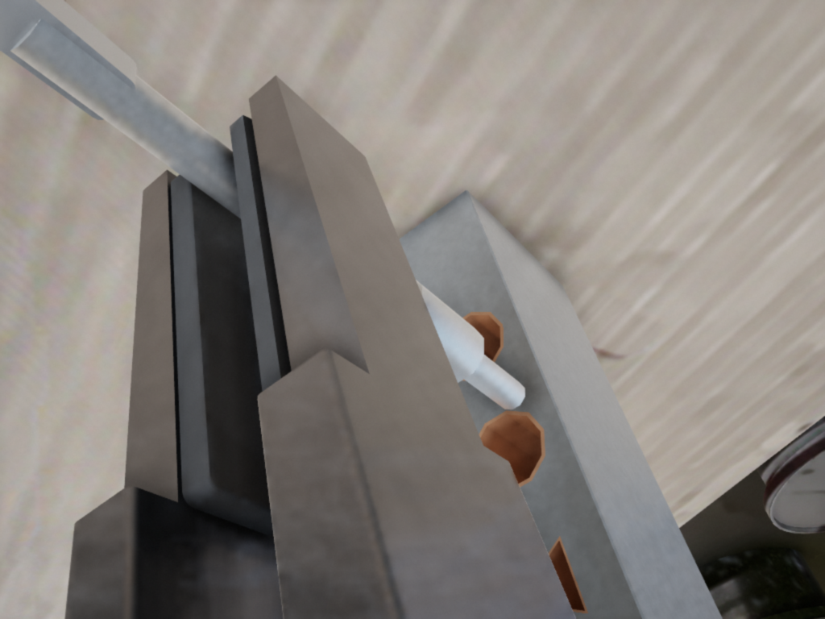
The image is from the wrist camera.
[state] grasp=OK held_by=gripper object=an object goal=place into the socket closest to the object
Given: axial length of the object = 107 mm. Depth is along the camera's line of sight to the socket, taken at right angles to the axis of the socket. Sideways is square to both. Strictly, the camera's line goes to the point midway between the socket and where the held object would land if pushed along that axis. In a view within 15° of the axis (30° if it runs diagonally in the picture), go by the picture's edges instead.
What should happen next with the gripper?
Shift the object 7.6 mm down in the image. Then guide it straight in.

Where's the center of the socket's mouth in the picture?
(507, 450)

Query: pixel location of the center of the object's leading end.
(512, 395)

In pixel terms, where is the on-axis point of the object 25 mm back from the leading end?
(418, 323)

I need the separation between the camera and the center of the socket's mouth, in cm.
13.5 cm

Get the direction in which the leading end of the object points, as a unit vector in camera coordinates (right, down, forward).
[0.59, 0.46, 0.66]

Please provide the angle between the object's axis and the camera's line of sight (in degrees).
40

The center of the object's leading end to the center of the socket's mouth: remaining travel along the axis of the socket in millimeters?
6.8 mm

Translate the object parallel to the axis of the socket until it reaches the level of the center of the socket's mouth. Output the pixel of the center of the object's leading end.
(533, 411)

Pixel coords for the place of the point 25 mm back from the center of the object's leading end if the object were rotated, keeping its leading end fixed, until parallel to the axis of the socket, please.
(418, 325)
